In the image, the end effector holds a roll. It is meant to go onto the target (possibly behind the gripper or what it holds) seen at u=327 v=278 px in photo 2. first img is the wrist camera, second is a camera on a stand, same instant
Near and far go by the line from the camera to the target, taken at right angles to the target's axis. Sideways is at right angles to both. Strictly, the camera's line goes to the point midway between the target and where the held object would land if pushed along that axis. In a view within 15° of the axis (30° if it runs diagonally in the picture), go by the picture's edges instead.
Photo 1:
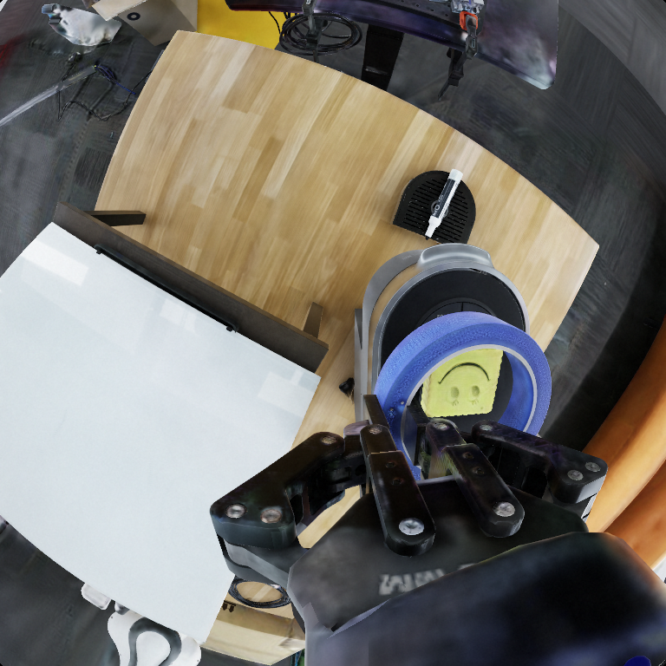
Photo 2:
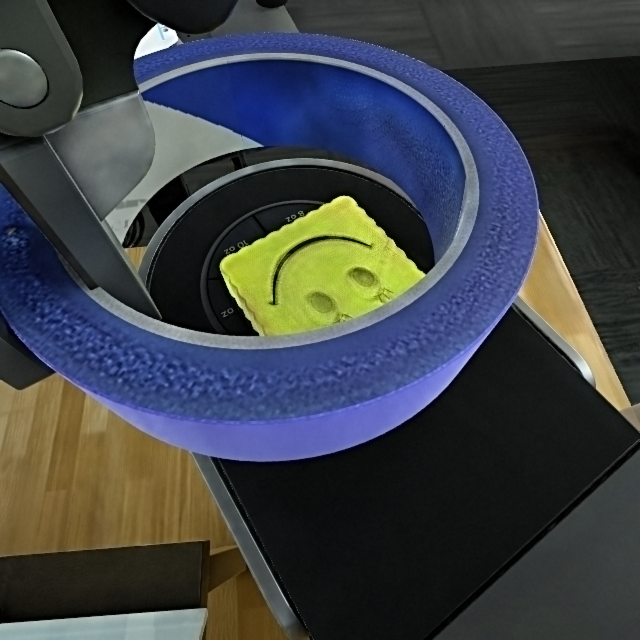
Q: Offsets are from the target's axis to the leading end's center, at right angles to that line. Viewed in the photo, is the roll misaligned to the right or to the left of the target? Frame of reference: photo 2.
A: Left

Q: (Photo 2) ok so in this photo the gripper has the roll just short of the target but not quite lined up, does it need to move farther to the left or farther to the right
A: farther to the right

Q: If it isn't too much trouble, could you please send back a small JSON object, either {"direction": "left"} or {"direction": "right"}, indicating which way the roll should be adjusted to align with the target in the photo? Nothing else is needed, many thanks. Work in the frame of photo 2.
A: {"direction": "right"}

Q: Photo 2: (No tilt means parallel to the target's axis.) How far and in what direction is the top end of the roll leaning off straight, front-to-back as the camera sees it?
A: 3.7° away from the camera

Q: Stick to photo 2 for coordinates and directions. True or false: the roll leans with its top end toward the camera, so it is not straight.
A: False

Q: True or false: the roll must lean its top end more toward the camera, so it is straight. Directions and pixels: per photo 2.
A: True

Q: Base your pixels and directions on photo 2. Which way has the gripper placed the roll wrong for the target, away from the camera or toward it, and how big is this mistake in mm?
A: Toward the camera, 3.5 mm.

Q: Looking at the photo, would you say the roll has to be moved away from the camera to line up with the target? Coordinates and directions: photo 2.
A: Yes

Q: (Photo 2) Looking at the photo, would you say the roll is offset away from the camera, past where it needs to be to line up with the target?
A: No
